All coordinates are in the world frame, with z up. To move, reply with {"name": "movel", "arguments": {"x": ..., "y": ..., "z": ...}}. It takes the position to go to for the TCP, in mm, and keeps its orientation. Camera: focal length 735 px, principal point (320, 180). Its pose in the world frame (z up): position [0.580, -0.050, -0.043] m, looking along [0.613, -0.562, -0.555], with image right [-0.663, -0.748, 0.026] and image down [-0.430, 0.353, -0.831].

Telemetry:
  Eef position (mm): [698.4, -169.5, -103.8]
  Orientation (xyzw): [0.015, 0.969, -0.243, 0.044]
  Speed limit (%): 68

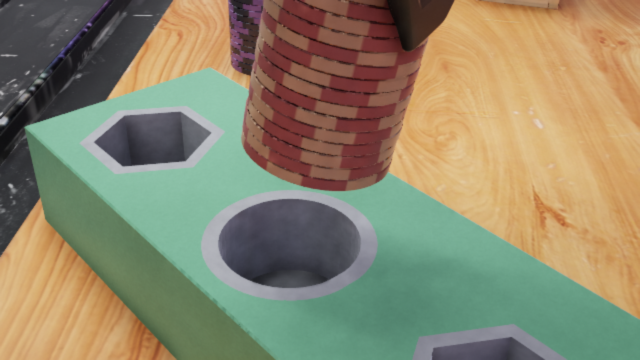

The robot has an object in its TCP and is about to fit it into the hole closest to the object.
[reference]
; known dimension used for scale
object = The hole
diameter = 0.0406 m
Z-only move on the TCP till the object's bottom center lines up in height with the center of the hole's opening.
{"name": "movel", "arguments": {"x": 698.4, "y": -169.5, "z": -134.7}}
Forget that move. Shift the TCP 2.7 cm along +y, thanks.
{"name": "movel", "arguments": {"x": 698.4, "y": -142.5, "z": -103.8}}
